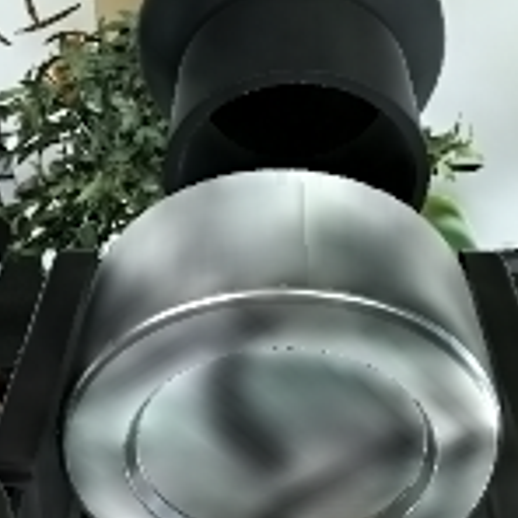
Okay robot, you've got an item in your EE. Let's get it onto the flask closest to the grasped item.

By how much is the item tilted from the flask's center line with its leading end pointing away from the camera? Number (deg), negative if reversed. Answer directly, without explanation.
+3
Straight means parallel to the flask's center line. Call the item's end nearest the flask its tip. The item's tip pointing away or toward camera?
away
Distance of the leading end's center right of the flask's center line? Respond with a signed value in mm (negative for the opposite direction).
-3.3
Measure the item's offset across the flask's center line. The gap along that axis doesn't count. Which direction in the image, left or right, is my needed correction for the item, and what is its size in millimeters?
Right, 3.3 mm
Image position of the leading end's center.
[279, 322]
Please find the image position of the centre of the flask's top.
[296, 182]
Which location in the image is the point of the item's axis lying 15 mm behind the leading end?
[280, 408]
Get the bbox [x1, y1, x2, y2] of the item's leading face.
[89, 166, 469, 450]
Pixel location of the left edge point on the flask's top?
[161, 185]
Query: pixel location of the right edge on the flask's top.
[432, 179]
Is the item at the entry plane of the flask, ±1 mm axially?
no
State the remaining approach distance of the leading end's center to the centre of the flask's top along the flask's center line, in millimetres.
31.2 mm
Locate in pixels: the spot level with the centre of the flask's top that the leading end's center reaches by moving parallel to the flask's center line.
[278, 183]
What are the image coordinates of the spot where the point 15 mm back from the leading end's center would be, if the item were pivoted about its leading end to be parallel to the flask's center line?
[280, 413]
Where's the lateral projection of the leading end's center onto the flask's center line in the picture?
[301, 321]
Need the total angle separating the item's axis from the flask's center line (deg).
3
